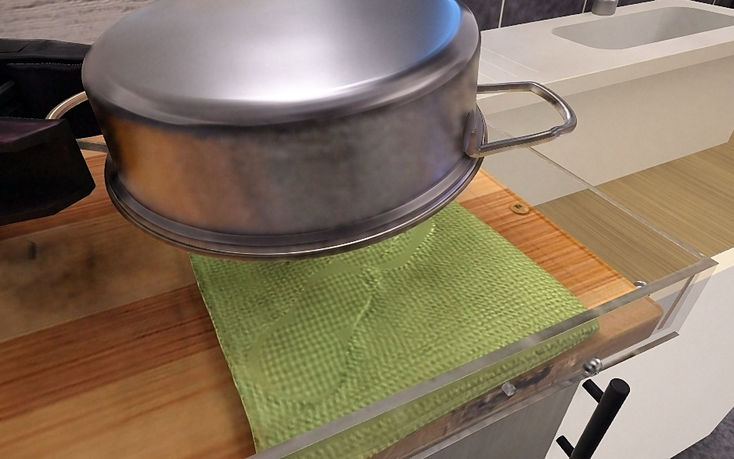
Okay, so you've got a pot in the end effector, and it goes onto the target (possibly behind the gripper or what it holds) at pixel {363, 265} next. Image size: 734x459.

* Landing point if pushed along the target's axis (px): (314, 266)
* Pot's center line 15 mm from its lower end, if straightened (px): (291, 75)
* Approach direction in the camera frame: [0.04, 0.80, 0.60]
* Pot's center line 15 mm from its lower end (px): (290, 77)
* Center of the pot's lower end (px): (298, 129)

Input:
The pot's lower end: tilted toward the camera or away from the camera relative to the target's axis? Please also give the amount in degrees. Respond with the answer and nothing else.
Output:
5° away

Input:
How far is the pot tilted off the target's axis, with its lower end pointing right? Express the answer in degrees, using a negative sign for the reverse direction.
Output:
+1
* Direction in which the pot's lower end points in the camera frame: [0.05, 0.74, 0.67]
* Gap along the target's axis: 51.6 mm
